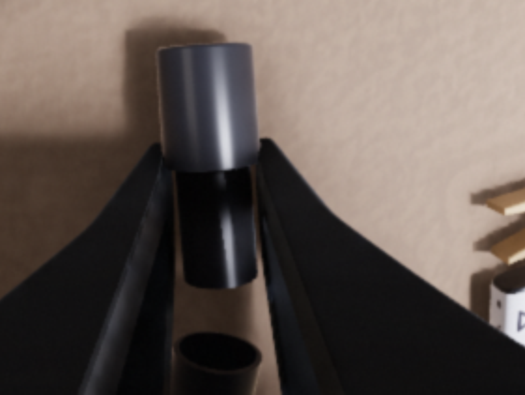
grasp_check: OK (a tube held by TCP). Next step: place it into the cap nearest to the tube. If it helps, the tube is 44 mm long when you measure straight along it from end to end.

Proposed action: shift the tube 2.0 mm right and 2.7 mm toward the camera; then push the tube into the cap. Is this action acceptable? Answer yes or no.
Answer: No. That move goes the wrong way. Swing the tube's back end 12.6° right, pivoting on its leading end. Shift the tube 2.0 mm right and 2.7 mm away from the camera. Then guide it straight in.

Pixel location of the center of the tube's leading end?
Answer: x=220, y=276

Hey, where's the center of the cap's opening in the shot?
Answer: x=218, y=350

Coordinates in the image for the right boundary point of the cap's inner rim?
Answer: x=257, y=356

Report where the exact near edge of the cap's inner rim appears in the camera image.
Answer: x=214, y=369

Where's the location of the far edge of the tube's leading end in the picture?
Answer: x=223, y=264

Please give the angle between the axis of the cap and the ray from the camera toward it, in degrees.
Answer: 60.0°

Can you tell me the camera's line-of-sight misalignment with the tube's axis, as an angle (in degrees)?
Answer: 69.6°

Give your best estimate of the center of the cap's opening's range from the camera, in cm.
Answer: 12.1 cm

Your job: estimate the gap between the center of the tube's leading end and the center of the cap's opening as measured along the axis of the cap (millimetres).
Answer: 18.1 mm

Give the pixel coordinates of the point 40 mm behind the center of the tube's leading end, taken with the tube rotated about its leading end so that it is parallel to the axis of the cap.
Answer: x=254, y=67

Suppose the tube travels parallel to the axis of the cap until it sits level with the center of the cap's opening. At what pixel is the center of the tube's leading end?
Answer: x=206, y=355
